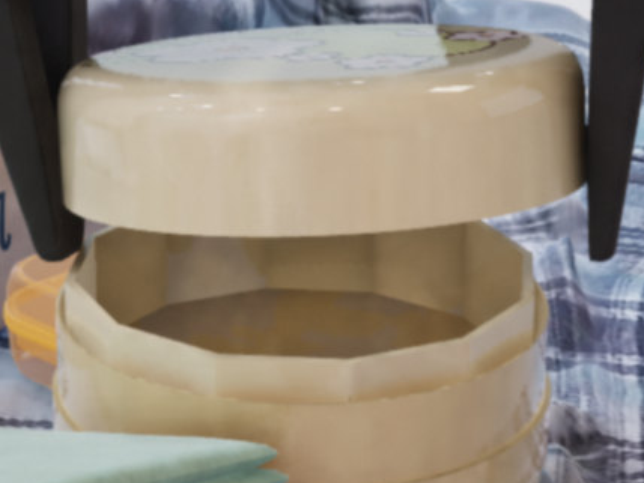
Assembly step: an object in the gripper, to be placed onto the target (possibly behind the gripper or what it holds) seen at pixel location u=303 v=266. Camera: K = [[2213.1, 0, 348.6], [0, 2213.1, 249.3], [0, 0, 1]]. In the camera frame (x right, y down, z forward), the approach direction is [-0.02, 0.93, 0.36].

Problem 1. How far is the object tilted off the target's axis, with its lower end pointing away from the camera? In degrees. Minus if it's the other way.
-9.5
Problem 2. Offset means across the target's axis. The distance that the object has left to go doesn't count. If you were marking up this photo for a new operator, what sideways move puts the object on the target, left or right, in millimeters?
Left, 3 mm
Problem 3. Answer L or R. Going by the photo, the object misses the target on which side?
R
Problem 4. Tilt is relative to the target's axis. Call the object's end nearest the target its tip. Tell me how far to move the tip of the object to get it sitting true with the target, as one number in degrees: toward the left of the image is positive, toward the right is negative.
3.3°
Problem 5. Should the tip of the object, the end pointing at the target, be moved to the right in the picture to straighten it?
No
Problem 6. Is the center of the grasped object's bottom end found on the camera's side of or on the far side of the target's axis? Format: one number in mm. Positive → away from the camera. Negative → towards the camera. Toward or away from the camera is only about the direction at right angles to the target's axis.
1
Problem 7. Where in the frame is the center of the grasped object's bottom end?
(325, 183)
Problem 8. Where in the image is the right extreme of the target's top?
(537, 269)
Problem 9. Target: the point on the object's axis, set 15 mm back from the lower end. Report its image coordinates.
(320, 79)
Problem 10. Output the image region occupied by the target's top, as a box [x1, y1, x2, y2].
[67, 187, 536, 363]
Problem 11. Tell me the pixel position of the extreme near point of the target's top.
(300, 363)
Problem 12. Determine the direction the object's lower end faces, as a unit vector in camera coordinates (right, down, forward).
[0.04, 0.98, 0.21]
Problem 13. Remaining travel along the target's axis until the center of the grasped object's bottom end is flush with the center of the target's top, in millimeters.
13 mm
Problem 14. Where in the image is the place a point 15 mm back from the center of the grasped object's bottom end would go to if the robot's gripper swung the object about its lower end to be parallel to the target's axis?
(326, 83)
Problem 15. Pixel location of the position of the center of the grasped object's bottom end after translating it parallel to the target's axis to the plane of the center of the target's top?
(323, 265)
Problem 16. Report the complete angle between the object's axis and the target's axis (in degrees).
10.1
